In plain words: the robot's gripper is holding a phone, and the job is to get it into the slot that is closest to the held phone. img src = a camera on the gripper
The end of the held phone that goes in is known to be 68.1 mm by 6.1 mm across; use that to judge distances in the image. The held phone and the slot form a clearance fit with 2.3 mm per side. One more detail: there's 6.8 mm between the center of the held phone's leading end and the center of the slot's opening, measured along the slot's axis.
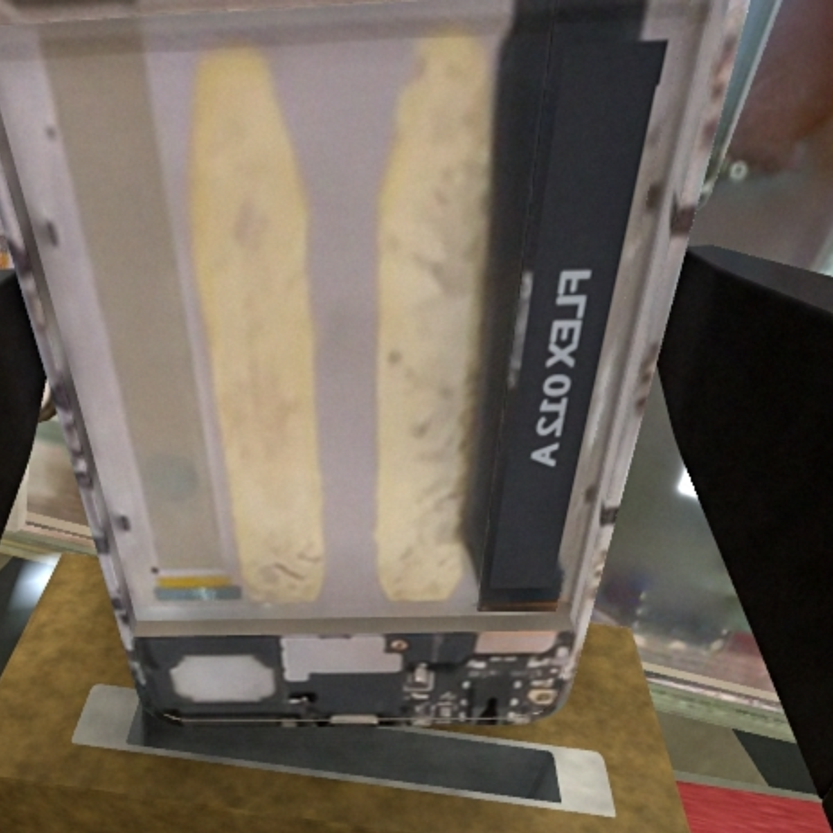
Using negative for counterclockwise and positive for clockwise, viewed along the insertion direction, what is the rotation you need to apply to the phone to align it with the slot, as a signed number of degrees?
+4°
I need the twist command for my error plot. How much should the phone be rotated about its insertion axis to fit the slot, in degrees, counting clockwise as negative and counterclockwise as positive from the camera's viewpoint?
-4°
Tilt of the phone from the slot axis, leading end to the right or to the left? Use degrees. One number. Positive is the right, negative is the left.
8
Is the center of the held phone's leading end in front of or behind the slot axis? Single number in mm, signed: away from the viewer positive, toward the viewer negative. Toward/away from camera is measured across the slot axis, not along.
1.9
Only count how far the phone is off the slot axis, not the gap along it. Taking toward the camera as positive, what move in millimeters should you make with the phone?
1.9 mm
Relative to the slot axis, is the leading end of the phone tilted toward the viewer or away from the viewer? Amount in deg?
Away, 4°
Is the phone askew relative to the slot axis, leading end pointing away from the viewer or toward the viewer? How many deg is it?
Away, 4°
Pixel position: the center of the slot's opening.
[344, 747]
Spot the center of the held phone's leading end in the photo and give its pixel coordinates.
[350, 713]
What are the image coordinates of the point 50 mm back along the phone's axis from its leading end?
[343, 466]
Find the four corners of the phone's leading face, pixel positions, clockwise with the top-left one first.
[172, 700], [533, 697], [539, 726], [166, 729]
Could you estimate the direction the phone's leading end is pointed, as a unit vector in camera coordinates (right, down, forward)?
[0.06, 0.73, 0.68]
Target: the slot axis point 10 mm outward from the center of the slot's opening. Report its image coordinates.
[352, 709]
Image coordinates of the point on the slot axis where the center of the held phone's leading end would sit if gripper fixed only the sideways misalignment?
[350, 721]
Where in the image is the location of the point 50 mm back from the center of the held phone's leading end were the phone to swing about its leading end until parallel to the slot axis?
[401, 459]
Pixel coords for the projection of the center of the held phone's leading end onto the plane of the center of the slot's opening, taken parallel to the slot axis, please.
[345, 739]
